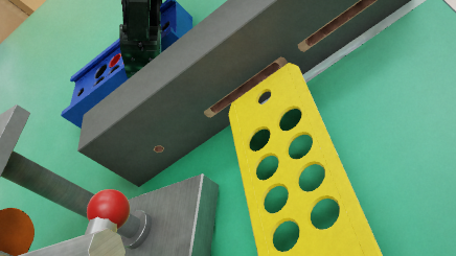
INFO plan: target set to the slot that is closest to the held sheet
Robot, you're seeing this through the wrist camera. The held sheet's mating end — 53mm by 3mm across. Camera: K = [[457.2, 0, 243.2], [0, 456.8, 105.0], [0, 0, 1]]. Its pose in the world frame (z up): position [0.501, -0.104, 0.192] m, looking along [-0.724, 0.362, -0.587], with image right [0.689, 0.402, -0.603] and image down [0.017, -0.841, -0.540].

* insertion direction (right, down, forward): [-0.15, -0.64, 0.75]
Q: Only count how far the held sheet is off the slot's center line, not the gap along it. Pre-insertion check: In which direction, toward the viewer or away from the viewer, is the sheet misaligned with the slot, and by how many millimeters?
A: Toward the viewer, 13.5 mm
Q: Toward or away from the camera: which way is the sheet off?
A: Toward the camera
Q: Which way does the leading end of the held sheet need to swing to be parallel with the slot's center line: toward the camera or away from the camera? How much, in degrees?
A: toward, 1°
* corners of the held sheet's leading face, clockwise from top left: [229, 103], [289, 60], [292, 63], [232, 105]
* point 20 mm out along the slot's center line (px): [249, 107]
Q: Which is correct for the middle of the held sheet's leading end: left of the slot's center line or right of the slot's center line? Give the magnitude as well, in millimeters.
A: right, 10.7 mm
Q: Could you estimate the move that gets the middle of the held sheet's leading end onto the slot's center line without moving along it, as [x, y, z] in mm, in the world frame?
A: [-11.6, -10.1, -7.8]
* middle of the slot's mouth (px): [244, 88]
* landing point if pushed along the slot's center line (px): [255, 68]
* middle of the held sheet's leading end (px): [260, 83]
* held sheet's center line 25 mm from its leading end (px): [268, 109]
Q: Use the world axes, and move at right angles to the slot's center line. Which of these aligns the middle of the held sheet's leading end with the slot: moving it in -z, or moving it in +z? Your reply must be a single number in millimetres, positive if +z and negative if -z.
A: -7.8
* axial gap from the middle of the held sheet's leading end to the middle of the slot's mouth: 16.4 mm
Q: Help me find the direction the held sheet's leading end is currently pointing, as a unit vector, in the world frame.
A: [-0.67, 0.74, -0.01]
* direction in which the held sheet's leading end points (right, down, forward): [-0.16, -0.63, 0.76]
